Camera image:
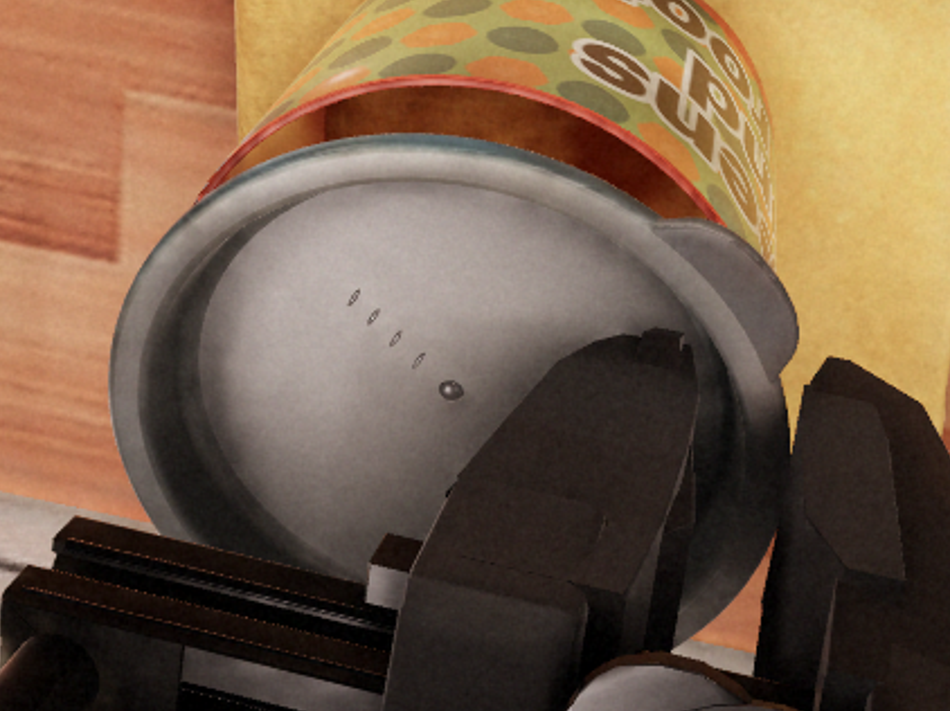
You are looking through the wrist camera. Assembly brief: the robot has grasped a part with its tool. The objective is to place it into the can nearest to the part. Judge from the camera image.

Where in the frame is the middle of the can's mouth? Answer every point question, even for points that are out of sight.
(460, 365)

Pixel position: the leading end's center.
(454, 398)

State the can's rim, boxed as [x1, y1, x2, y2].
[171, 88, 762, 613]

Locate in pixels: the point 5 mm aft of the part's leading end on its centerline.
(444, 433)

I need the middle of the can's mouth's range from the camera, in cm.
14.8 cm

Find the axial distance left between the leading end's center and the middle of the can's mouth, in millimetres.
3

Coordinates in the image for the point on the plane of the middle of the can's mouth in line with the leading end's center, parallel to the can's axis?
(461, 380)

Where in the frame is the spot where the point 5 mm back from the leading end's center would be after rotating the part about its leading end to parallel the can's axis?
(443, 429)

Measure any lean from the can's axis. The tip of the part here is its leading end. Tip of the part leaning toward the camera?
Yes

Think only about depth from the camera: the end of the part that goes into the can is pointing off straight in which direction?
Toward the camera

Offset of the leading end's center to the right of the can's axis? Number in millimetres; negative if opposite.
1

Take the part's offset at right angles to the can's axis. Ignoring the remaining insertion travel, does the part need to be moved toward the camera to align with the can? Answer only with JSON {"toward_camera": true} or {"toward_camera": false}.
{"toward_camera": true}

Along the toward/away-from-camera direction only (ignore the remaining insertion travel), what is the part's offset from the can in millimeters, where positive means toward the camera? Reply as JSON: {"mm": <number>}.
{"mm": -2}

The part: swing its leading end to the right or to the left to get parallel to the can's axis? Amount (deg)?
3° right

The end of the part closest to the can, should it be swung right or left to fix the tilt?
It should be swung right.
